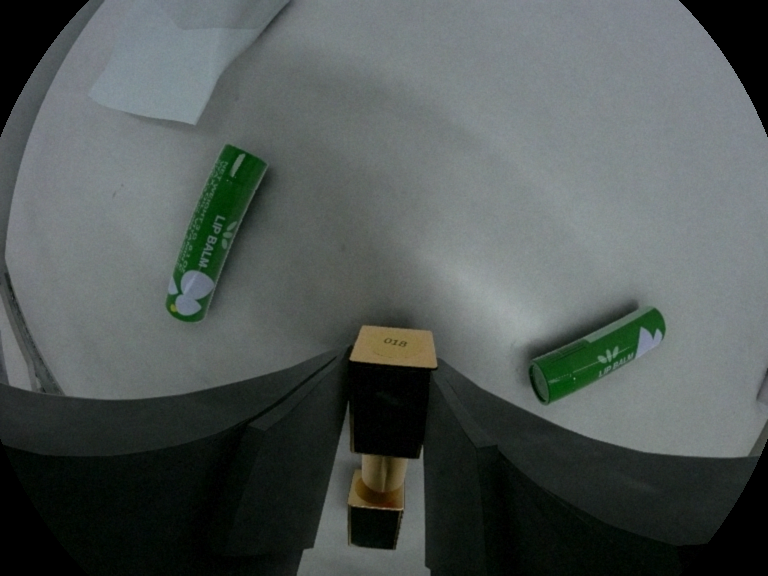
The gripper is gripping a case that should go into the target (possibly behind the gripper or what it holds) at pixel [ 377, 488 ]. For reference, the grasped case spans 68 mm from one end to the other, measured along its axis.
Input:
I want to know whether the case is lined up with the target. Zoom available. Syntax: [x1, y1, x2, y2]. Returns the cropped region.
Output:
[260, 340, 470, 550]
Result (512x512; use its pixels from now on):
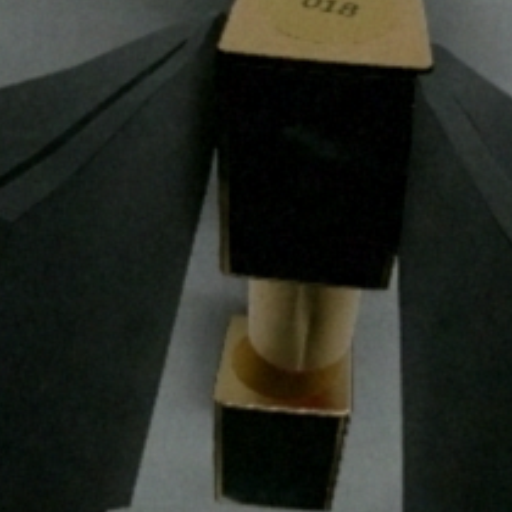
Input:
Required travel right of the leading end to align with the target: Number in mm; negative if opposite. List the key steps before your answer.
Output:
Leading end at (298, 346), target at (286, 360)
Gap along the axis ≈ 4.5 mm
Pushed straight in, it lands at (297, 363)
Its miss has a component of 11.2 px right
Scale that way ≈ 5.72 px/mm
Offset = 11.2 / 5.72 = 2.0 mm
Final answer: -2.0
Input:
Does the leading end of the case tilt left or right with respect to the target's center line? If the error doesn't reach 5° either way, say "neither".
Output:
neither
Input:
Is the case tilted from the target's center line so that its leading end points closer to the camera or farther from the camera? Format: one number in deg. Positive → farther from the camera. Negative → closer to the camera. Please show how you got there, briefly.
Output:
Leading end at (298, 346)
50 mm back along its center line: (319, 130)
If it were straight, that would be at (321, 99)
The difference has a component of 26.8 px closer to the camera
At about 3.31 px/mm, that's 26.8 / 3.31 = 8.1 mm
Its back end leans asin(8.1 / 50) = 9° that way, so its leading end points farther from the camera
Final answer: +9
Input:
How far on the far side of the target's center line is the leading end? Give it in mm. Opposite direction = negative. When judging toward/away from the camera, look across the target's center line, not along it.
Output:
-0.4
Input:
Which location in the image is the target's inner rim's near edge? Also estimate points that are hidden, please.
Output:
(282, 400)
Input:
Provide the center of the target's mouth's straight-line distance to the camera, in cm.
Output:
13.2 cm
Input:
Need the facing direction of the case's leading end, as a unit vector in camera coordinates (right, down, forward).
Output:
[-0.06, 0.96, 0.28]
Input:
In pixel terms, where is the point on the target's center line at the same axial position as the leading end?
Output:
(287, 344)
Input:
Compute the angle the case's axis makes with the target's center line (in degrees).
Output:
9°
